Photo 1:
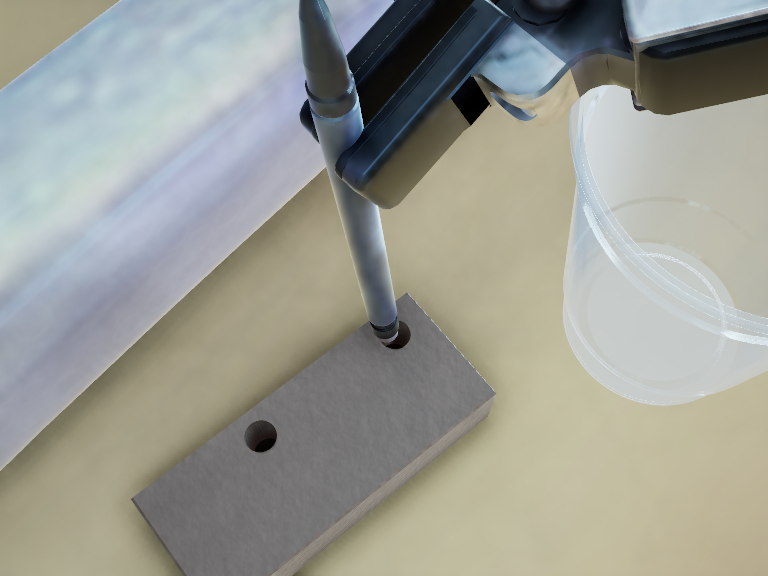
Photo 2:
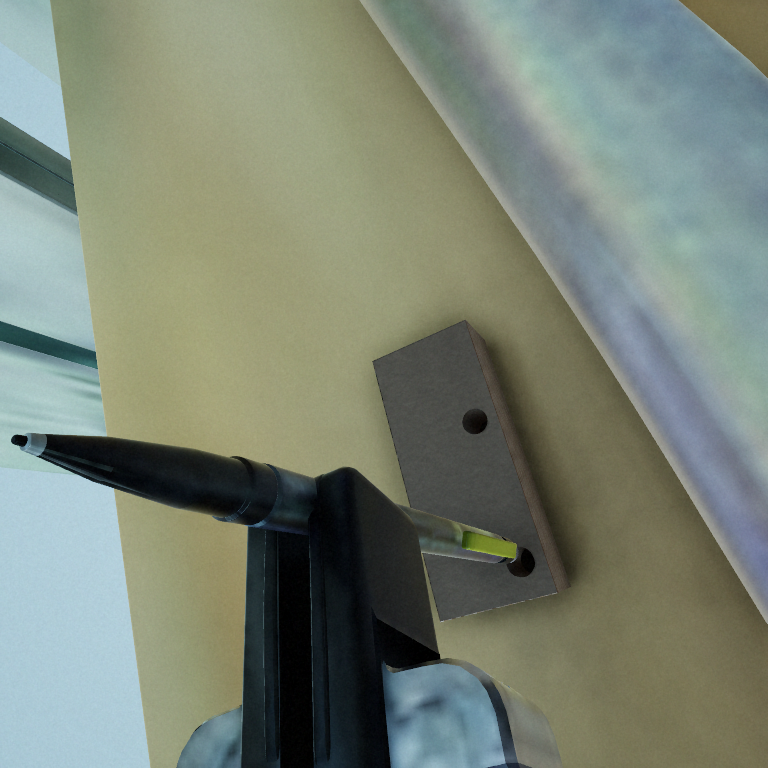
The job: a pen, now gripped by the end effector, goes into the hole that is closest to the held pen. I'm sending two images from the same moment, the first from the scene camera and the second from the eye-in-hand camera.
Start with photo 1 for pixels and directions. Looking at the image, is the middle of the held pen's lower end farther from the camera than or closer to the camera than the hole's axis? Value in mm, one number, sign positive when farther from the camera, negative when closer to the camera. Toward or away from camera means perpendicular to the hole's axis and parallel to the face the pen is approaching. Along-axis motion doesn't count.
-2.5
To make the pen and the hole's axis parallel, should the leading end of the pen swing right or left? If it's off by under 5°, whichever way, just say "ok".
ok
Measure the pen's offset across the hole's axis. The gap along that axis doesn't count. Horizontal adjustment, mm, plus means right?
2.3 mm
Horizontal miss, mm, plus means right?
-2.3 mm
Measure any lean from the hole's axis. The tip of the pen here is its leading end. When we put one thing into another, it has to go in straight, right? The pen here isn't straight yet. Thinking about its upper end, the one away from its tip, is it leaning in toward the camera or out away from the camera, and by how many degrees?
In toward the camera, 2 degrees.
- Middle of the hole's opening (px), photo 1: (394, 334)
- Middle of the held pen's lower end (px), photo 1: (386, 332)
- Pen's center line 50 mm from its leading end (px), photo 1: (371, 264)
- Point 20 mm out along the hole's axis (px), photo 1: (395, 308)
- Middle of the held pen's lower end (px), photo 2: (508, 551)
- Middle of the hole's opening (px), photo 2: (520, 561)
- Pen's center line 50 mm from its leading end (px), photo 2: (449, 538)
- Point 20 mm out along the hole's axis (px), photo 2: (503, 564)
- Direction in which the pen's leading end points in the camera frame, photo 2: [0.45, 0.31, 0.84]
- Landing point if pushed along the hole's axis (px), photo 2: (515, 551)
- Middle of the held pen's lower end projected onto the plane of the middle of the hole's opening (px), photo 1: (386, 342)
